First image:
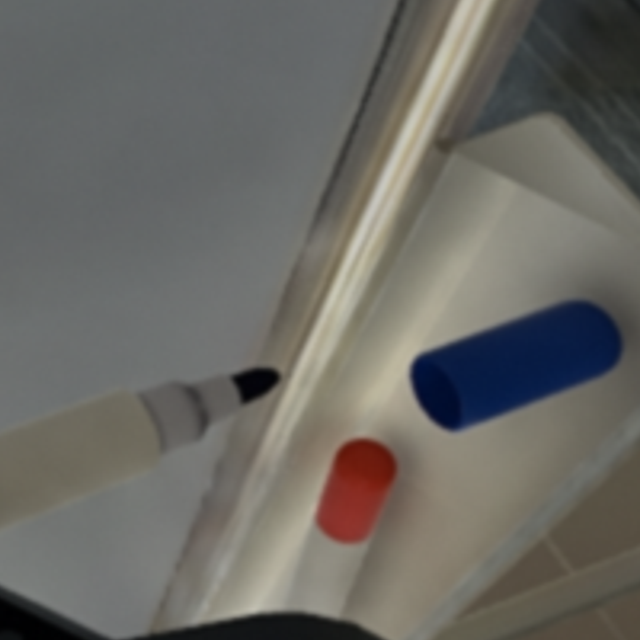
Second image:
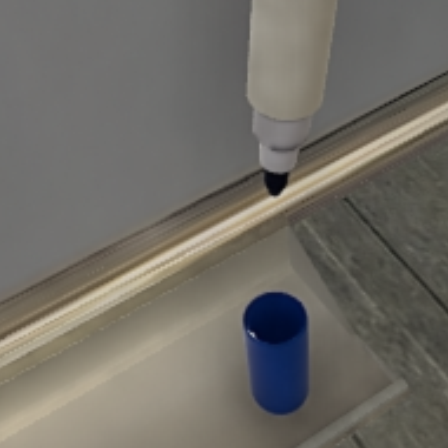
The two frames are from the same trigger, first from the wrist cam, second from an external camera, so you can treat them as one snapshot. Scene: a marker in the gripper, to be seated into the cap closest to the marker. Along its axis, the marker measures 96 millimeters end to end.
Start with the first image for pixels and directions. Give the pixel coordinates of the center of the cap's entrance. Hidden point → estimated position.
(436, 393)
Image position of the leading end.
(278, 374)
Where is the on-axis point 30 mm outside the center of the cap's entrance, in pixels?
(223, 480)
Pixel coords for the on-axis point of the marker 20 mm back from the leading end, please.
(138, 427)
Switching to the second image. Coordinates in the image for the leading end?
(274, 194)
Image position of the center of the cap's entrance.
(274, 318)
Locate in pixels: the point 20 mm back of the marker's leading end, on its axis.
(284, 97)
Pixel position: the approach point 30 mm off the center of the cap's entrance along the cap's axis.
(268, 196)
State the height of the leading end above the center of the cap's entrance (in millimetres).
19 mm
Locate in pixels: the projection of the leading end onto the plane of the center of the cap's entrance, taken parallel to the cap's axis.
(277, 266)
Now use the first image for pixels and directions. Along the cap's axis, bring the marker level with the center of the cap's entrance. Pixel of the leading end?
(412, 320)
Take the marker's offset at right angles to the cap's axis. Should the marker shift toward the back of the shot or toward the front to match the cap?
Toward the back
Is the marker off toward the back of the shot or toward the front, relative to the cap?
Toward the front
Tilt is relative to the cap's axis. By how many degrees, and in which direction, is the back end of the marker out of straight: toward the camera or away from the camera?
6°, toward the camera
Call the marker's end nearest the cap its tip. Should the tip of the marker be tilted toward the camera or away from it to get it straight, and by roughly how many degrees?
Toward the camera, 6°
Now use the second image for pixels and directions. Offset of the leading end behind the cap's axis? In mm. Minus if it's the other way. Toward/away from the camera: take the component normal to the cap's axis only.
10
